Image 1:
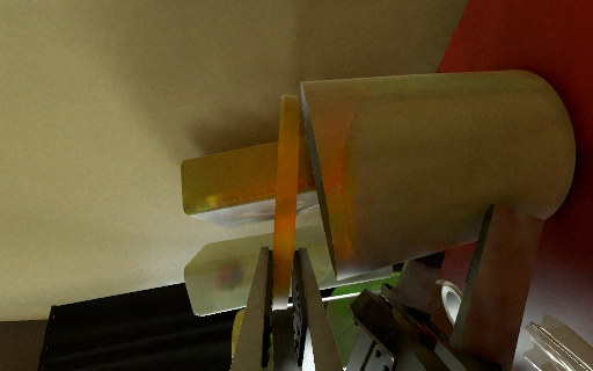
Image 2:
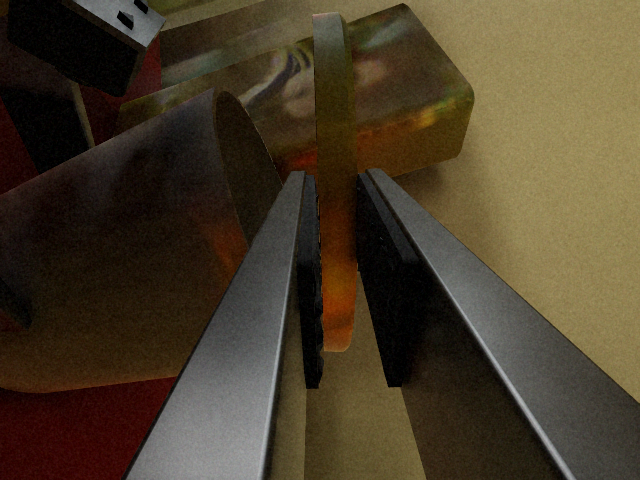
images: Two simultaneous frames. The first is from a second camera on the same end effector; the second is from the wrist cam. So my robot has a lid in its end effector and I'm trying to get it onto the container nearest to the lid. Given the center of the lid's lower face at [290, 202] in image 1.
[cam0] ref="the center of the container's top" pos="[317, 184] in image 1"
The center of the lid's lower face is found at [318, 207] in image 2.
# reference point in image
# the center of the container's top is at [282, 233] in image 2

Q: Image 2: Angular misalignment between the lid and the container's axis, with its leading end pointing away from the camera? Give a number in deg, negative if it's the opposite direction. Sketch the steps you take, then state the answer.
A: If it were straight, the lid would be seen about 86° from end-on
It's seen about 90° from end-on
Its rear end leans 90 - 86 = 4° further from the camera, so its leading end points nearer to the camera
Final answer: -4
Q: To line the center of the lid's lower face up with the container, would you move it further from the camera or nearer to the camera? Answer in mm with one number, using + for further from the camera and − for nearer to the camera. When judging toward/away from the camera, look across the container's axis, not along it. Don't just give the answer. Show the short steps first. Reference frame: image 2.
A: Image 2: leading end at [318, 207], container at [282, 233]
Image 1: leading end at [290, 202], container at [317, 184]
Let g be the gap along the axis, d the offset away from image 2's camera, and s the offset downward in image 2
s ≈ -6.8 mm
In image 2 it looks 19.4 mm out along the axis: 0.98 g + 0.21 d = 19.4
In image 1 it looks 9.2 mm across the axis (down is positive): -0.64 d - 0.77 s = 9.2
Solving: g = 21.1 mm, d = -6.2 mm
Final answer: 6.2
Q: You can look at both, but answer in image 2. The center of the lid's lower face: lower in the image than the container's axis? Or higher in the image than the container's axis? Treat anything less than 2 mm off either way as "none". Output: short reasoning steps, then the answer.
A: Leading end at [318, 207], container at [282, 233]
Gap along the axis ≈ 21.2 mm
Pushed straight on, it lands at [275, 220]
Its miss has a component of 14.2 px toward the top of the picture
Scale that way ≈ 2.1 px/mm
Offset = 14.2 / 2.1 = 6.8 mm
Final answer: Higher
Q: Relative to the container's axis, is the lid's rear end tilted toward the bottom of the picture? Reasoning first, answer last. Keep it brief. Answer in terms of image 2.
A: Leading end at [318, 207]
10 mm back along its center line: [340, 206]
If it were straight, that would be at [339, 200]
The difference has a component of 5.5 px toward the bottom of the picture
At about 2.19 px/mm, that's 5.5 / 2.19 = 2.5 mm
Its rear end leans asin(2.5 / 10) = 14° that way, so its leading end points toward the top of the picture
Final answer: Yes
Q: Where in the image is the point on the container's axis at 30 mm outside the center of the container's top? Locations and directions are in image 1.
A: [275, 192]
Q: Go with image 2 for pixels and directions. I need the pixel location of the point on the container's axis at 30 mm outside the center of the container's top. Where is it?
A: [341, 215]
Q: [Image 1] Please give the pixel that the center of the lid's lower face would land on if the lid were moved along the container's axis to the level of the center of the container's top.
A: [320, 197]
